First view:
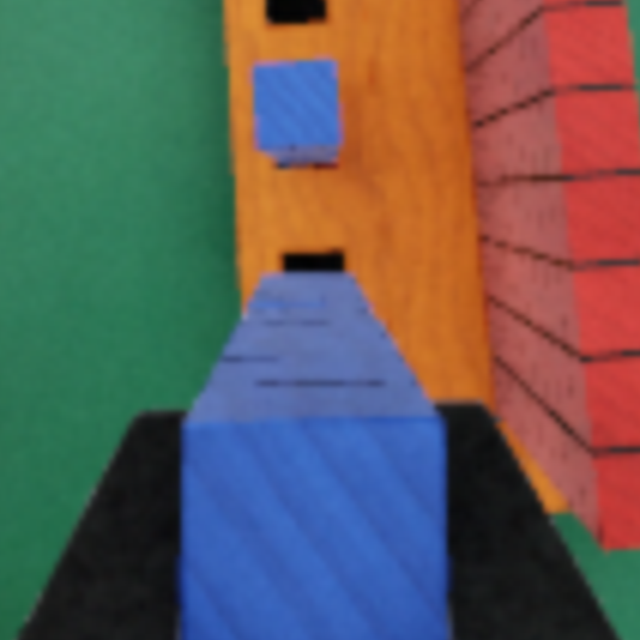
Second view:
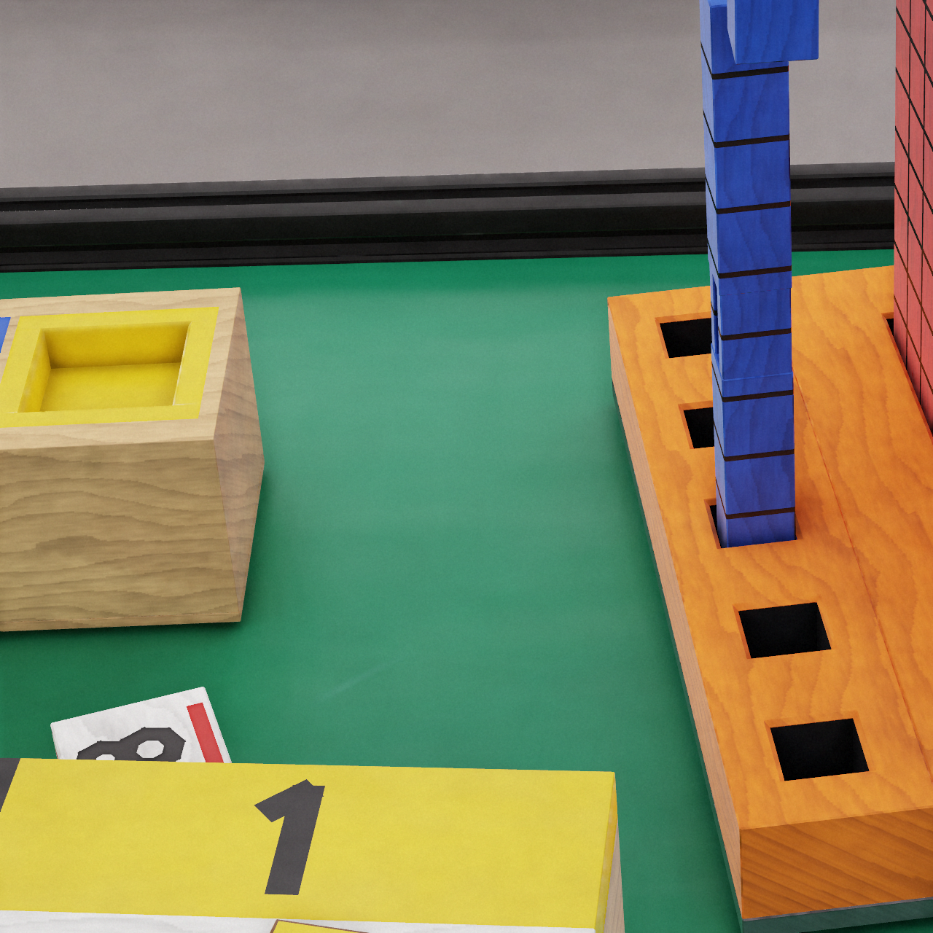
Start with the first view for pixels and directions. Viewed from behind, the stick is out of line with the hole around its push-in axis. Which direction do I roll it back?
Counterclockwise
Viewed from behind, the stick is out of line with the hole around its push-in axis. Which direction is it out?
Clockwise
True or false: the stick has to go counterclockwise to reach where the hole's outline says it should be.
True.
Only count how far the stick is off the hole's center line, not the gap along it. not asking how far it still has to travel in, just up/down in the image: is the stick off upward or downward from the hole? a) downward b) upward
b
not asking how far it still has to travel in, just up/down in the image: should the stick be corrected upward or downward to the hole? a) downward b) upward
a
